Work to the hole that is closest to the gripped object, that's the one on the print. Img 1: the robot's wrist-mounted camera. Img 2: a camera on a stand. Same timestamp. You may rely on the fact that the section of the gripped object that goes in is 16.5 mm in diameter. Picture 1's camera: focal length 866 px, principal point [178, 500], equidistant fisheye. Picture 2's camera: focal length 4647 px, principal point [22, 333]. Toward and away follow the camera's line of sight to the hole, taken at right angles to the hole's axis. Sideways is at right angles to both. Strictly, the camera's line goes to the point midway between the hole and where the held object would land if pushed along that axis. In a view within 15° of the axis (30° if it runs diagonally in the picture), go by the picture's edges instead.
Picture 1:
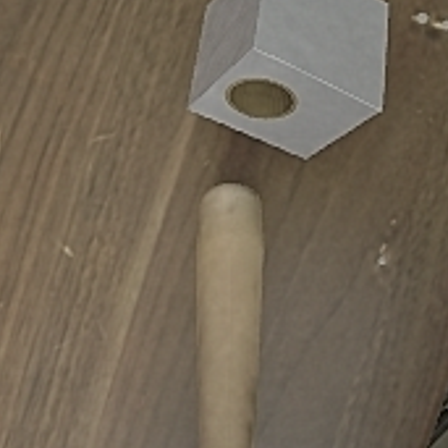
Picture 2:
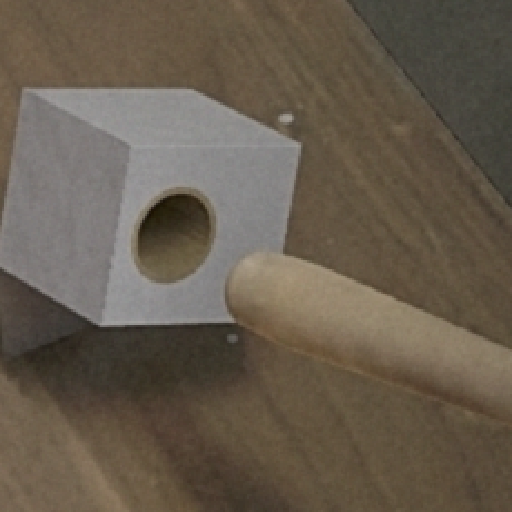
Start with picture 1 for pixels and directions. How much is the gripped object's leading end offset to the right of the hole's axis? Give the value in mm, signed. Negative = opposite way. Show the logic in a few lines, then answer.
Leading end at [231, 192], hole at [261, 99]
Gap along the axis ≈ 32.4 mm
Pushed straight in, it lands at [246, 91]
Its miss has a component of 15.3 px to the left
Scale that way ≈ 3.69 px/mm
Offset = 15.3 / 3.69 = 4.1 mm
Answer: -4.1
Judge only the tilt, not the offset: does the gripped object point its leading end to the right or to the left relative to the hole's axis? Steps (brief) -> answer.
Leading end at [231, 192]
50 mm back along its center line: [227, 378]
If it were straight, that would be at [202, 375]
The difference has a component of 25.4 px to the right
At about 4.21 px/mm, that's 25.4 / 4.21 = 6.0 mm
Its tail end leans asin(6.0 / 50) = 7° that way, so its leading end points to the left
Answer: Left
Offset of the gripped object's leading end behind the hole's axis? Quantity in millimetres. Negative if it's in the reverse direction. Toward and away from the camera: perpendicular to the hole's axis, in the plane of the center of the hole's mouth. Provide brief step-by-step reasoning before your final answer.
Picture 1: leading end at [231, 192], hole at [261, 99]
Picture 2: leading end at [246, 284], hole at [174, 235]
Let g be the gap along the axis, d the offset away from picture 1's camera, and s the offset to the right in picture 1
s ≈ -4.2 mm
In picture 1 it looks 25.0 mm out along the axis: 0.82 g + 0.57 d + 0.01 s = 25.0
In picture 2 it looks 1.5 mm across the axis (down is positive): 0.64 d - 0.77 s = 1.5
Solving: g = 32.4 mm, d = -2.7 mm
Answer: -2.7
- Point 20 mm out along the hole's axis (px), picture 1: [252, 159]
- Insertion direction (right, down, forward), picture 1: [0.15, -0.98, 0.13]
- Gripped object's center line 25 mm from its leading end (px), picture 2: [334, 319]
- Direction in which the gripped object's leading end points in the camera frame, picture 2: [-0.62, -0.27, 0.74]
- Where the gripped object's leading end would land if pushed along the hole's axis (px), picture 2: [153, 233]
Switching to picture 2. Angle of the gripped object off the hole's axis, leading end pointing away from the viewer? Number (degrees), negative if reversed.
-5
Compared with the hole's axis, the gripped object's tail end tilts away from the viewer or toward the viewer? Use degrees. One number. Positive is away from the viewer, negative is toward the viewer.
5
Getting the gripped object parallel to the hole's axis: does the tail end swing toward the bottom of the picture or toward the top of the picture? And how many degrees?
5 degrees down
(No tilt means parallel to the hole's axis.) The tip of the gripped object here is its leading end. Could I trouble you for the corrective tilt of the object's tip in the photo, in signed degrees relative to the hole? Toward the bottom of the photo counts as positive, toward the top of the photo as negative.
-5°
